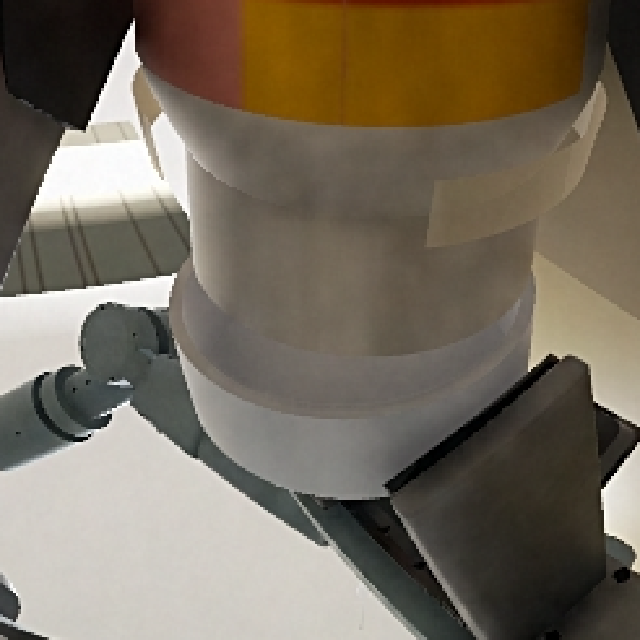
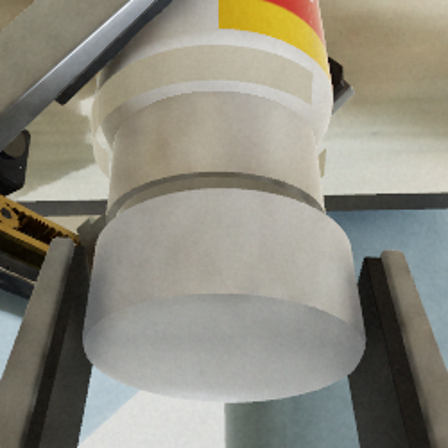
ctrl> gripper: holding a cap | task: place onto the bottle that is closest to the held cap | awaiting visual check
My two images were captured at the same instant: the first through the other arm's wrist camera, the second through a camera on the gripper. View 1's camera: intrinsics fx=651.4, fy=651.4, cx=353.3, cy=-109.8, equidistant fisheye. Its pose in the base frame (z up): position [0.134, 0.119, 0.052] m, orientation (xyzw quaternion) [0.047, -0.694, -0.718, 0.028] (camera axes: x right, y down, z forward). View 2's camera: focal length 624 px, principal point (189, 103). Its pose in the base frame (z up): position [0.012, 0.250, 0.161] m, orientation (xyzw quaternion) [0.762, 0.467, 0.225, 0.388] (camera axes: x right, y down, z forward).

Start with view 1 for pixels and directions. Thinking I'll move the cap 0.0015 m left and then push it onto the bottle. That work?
Not yet. That move goes the wrong way. Tilt the cap's rear end 5° left and 3° to the near side, pivoting on its leading end. Shift the cap 0.0015 m right. Then slide it straight on.
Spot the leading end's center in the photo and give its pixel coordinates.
(350, 283)
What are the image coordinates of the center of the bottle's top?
(362, 247)
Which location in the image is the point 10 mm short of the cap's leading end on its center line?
(354, 331)
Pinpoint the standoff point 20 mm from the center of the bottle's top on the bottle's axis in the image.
(358, 350)
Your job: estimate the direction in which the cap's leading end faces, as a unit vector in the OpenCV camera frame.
[-0.06, -0.99, -0.08]
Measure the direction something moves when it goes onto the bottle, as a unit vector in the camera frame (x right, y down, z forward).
[0.03, -1.00, -0.03]
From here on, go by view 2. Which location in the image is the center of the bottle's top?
(215, 228)
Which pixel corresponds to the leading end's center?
(222, 261)
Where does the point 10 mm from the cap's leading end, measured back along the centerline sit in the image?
(222, 307)
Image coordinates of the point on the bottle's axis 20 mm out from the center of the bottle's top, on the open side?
(215, 323)
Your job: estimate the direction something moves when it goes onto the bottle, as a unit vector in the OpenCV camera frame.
[0.02, -0.80, 0.60]
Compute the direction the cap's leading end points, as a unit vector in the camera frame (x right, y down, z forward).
[0.03, -0.73, 0.68]
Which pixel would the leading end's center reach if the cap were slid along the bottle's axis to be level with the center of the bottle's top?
(221, 230)
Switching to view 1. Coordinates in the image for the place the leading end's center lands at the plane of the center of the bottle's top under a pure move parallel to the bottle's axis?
(351, 244)
